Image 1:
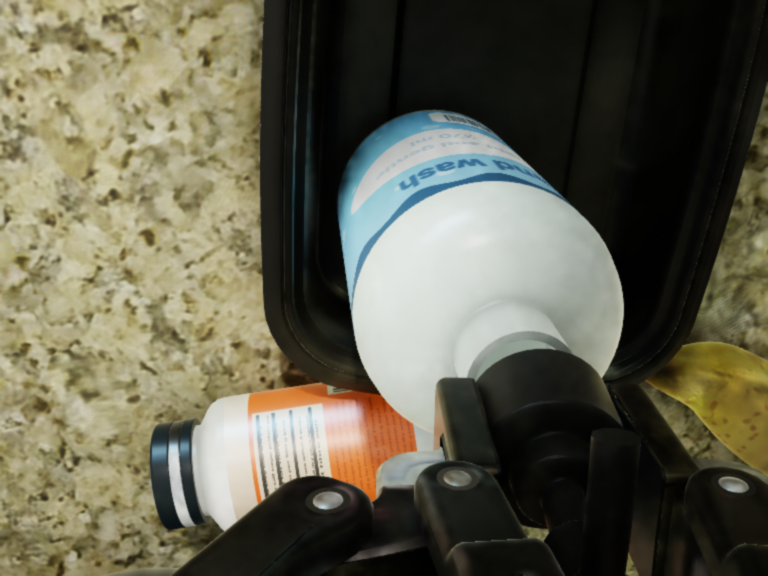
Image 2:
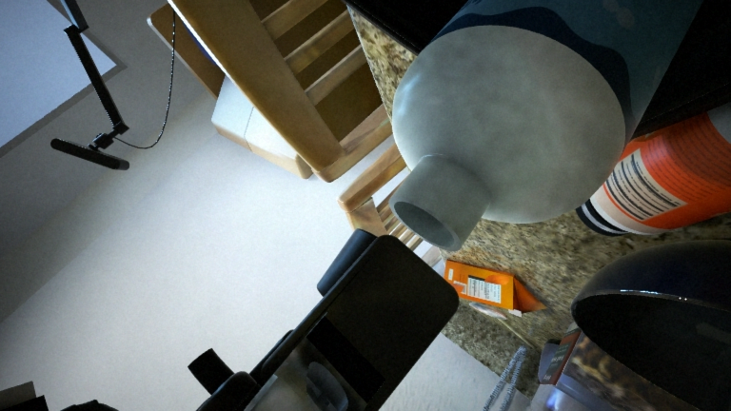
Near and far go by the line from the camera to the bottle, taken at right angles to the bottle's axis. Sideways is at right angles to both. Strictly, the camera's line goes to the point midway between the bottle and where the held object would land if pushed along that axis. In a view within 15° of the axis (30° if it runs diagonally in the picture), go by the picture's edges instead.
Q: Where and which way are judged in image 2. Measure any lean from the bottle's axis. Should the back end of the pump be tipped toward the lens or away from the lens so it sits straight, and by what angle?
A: Toward the lens, 5°

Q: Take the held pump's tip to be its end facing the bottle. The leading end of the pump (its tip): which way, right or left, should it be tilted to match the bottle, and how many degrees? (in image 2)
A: Right, 4°
